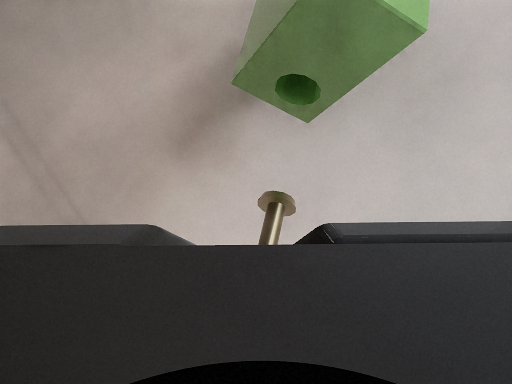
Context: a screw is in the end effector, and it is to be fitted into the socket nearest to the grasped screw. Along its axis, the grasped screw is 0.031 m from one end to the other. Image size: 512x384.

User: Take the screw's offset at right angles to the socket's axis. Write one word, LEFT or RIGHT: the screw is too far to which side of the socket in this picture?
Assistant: RIGHT

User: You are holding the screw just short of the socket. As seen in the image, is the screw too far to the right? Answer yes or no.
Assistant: Yes

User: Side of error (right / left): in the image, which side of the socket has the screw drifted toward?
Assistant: Right

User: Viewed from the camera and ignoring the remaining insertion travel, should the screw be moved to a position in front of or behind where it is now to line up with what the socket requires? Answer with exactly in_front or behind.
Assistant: in_front

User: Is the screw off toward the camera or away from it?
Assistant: away

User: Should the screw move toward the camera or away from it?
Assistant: toward

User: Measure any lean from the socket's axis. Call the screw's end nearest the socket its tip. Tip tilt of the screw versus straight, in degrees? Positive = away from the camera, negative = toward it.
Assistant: +5°

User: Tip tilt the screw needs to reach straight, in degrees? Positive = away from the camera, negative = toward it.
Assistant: -5°

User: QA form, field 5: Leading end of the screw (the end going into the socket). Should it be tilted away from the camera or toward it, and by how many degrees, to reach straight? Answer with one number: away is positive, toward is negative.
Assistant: -5°
